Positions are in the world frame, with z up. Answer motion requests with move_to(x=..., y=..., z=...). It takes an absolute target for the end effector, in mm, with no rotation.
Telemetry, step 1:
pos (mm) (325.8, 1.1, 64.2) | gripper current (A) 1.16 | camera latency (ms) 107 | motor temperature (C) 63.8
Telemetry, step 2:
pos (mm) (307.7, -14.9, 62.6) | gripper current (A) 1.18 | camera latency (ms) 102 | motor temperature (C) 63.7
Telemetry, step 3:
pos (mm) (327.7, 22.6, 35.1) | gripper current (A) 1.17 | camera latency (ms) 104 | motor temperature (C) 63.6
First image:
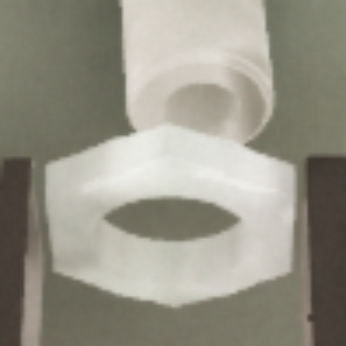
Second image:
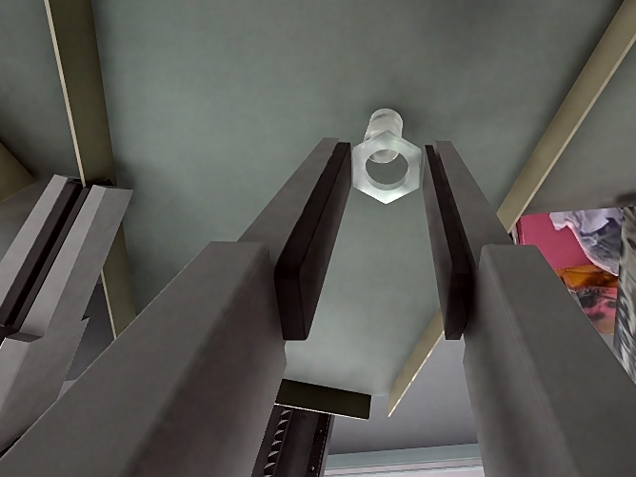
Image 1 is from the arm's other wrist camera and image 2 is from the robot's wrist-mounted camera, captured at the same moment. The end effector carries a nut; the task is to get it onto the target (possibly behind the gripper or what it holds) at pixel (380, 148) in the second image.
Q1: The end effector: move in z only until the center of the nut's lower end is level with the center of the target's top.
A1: move_to(x=327.7, y=22.6, z=26.2)

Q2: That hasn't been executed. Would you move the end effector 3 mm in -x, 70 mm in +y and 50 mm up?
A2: move_to(x=324.7, y=92.6, z=85.1)

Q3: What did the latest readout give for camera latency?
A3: 104 ms
